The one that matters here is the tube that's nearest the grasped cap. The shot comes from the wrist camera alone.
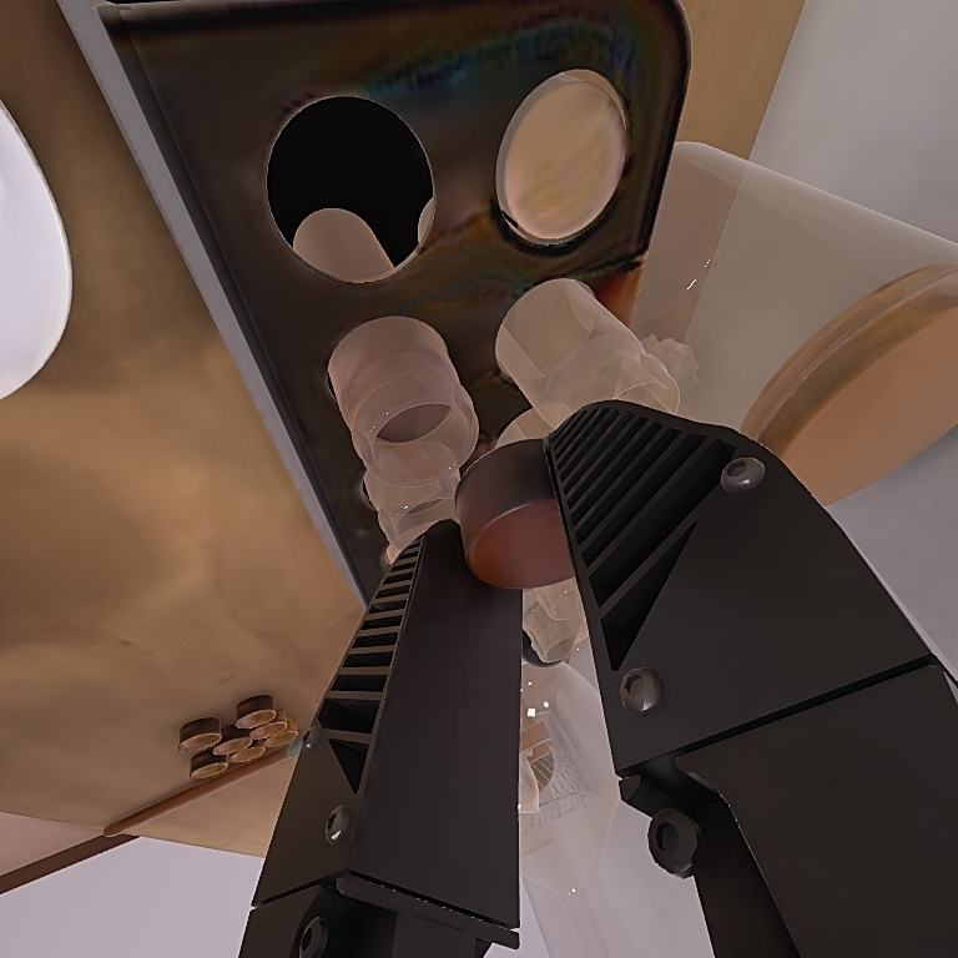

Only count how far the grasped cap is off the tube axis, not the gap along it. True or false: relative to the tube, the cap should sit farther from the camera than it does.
False
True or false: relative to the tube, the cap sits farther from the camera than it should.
True
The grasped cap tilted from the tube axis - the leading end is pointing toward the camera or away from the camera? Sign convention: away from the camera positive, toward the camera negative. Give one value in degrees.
+6
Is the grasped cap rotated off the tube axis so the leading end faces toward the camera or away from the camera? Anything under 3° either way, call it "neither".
away
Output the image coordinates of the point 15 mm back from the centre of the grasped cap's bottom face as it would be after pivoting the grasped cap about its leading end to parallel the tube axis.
(560,547)
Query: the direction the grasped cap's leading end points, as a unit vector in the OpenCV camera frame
[-0.15, -0.72, 0.68]
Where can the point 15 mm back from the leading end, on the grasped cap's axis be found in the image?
(543,550)
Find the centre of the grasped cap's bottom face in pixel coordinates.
(526,491)
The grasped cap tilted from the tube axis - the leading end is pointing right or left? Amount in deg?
right, 12°
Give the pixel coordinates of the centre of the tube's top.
(423,446)
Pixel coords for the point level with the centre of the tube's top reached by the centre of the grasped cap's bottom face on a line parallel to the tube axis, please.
(498,444)
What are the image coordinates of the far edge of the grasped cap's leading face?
(541,531)
